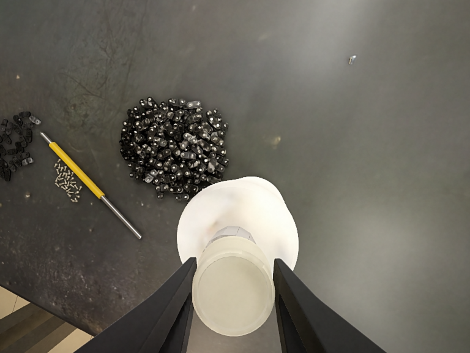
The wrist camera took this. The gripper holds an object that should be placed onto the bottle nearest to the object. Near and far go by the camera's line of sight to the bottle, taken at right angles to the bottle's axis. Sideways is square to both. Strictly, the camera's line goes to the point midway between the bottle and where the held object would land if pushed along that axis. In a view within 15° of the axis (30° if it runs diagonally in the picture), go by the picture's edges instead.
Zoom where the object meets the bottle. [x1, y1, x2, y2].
[190, 210, 320, 340]
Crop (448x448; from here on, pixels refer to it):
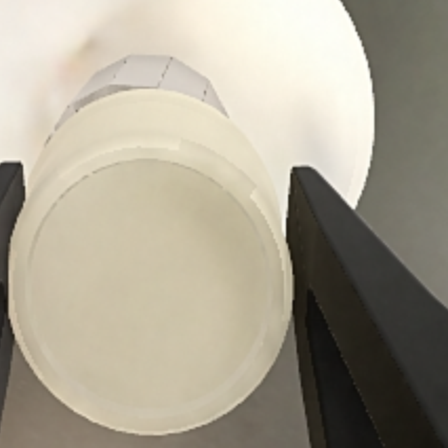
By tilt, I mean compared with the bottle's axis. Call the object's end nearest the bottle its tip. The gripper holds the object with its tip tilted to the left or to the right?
The tip is tilted to the left.
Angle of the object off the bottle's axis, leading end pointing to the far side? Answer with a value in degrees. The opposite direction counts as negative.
9
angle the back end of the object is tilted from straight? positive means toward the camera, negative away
+9°
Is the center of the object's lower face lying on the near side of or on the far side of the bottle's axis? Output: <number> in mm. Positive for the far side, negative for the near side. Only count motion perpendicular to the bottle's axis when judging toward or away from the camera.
0.5
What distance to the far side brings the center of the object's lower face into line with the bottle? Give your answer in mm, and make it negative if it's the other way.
-0.5
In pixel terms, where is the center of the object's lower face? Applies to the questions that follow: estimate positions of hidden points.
(151, 214)
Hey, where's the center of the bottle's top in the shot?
(131, 176)
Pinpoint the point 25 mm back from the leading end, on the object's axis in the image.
(147, 286)
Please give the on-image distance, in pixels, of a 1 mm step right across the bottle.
5.9
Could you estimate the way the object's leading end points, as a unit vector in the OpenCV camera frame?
[0.01, 0.09, 1.00]
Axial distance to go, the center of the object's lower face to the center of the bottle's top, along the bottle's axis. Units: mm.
8.3 mm
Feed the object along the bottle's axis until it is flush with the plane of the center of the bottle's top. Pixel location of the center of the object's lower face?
(158, 192)
